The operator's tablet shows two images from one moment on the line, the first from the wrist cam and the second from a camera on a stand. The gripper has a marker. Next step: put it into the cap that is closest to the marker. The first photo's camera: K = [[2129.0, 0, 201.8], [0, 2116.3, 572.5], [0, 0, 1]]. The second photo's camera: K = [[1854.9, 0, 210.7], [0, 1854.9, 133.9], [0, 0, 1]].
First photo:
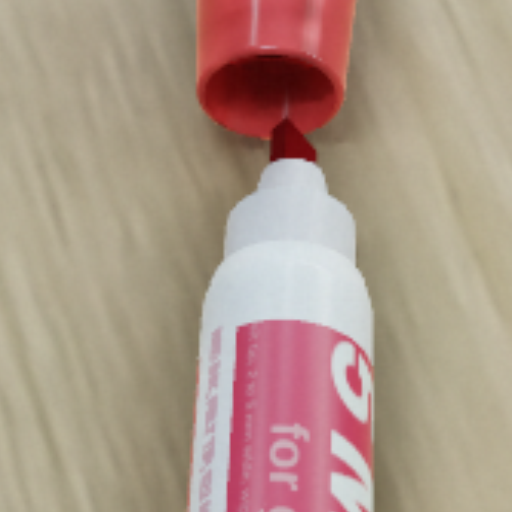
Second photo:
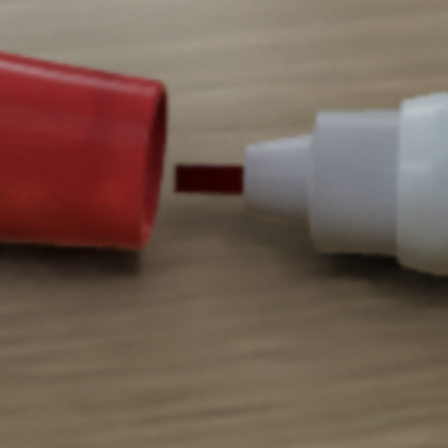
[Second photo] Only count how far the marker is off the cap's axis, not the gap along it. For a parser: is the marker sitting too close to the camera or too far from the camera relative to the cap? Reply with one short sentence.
It is too far from the camera.
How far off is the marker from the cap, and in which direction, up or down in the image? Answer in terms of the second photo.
0.9 mm down
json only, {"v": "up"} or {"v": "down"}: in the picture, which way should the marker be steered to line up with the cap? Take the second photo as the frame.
{"v": "up"}
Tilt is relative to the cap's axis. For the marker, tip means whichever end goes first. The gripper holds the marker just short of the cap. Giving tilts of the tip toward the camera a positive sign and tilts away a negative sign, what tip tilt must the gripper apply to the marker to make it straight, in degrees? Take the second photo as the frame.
+3°
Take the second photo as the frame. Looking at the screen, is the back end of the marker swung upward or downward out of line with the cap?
upward
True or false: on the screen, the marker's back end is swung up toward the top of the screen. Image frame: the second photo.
True
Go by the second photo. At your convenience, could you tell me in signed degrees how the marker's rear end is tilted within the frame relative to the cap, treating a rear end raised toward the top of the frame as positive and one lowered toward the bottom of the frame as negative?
+5°
